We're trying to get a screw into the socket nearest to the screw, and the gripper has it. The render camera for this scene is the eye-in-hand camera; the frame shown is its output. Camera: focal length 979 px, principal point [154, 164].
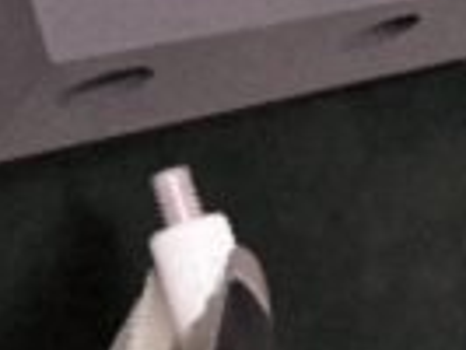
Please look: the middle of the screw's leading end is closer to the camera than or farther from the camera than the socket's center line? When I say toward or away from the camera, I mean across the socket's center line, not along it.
farther
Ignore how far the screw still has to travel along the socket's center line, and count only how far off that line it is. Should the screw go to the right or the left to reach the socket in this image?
The left
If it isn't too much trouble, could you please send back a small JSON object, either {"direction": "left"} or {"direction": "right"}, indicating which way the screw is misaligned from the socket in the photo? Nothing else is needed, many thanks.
{"direction": "right"}
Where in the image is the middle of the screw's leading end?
[167, 170]
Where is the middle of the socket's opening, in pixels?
[104, 88]
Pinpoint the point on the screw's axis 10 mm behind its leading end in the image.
[203, 279]
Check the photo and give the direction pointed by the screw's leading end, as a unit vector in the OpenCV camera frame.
[-0.31, -0.94, 0.14]
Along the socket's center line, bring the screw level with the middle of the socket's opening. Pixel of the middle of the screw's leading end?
[143, 98]
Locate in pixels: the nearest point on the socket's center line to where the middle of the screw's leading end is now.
[130, 167]
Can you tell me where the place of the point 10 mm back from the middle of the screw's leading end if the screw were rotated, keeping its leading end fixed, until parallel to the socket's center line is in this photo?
[204, 278]
